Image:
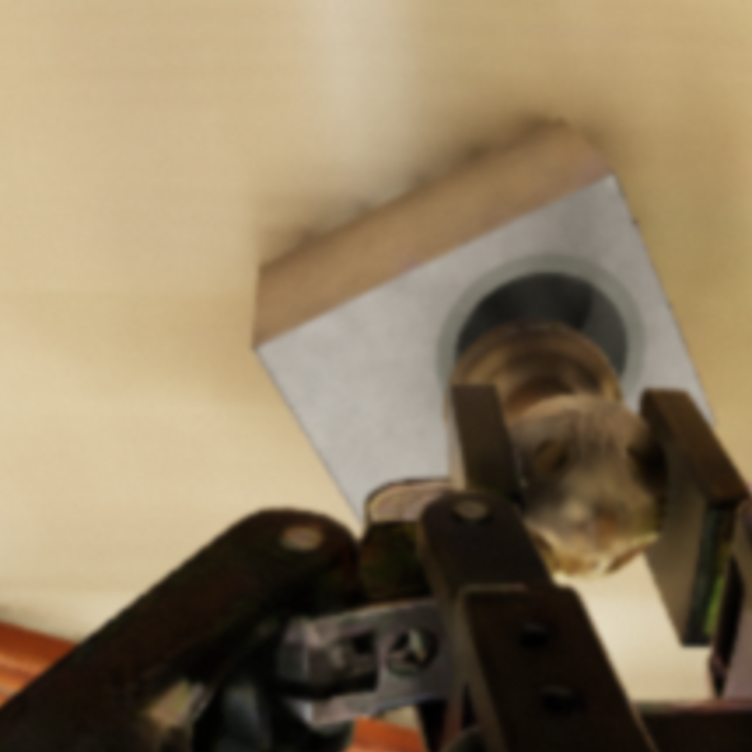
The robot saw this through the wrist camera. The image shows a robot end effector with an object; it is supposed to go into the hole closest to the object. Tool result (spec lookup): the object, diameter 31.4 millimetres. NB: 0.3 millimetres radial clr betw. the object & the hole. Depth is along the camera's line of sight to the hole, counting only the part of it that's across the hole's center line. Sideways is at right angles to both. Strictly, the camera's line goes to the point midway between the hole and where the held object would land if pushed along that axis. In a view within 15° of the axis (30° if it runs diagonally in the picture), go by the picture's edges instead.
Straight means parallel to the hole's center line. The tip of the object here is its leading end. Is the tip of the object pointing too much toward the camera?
No
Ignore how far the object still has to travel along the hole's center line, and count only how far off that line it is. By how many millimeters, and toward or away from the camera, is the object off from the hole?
4 mm away from the camera.
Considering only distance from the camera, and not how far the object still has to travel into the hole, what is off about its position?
It is too far from the camera
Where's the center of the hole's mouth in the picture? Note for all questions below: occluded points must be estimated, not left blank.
(542,356)
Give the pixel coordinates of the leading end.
(531,407)
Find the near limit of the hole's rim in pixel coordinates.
(509,280)
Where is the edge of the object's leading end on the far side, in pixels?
(565,484)
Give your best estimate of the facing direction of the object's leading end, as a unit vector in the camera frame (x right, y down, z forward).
[0.01, -0.29, 0.96]
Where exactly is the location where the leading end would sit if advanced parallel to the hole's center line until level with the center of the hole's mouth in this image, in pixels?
(523,385)
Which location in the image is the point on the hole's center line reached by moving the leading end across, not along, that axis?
(551,376)
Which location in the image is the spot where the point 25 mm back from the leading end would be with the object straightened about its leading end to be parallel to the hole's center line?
(560,478)
